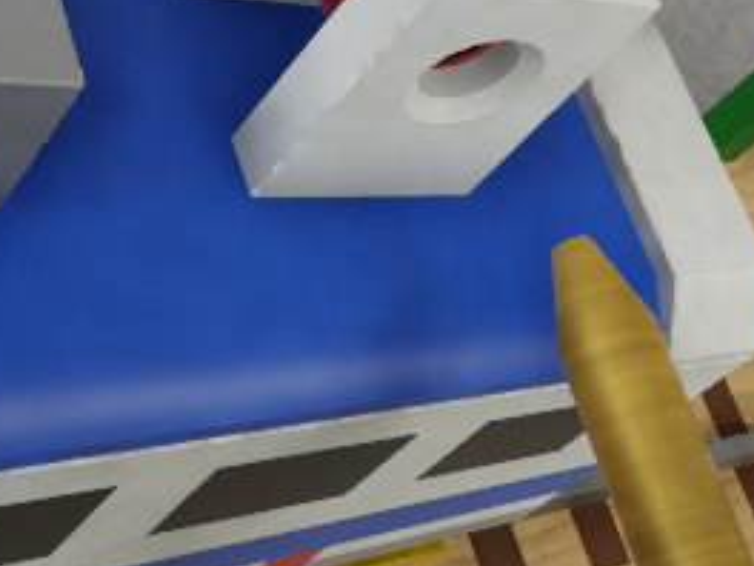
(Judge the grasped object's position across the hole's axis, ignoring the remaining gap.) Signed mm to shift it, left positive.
2 mm
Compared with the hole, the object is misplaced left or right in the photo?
Right
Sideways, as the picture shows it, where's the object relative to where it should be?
Too far right
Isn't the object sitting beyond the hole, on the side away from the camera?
Yes
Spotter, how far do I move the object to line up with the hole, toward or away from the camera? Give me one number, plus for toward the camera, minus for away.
+4 mm
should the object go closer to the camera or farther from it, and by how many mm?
closer to the camera, 4 mm
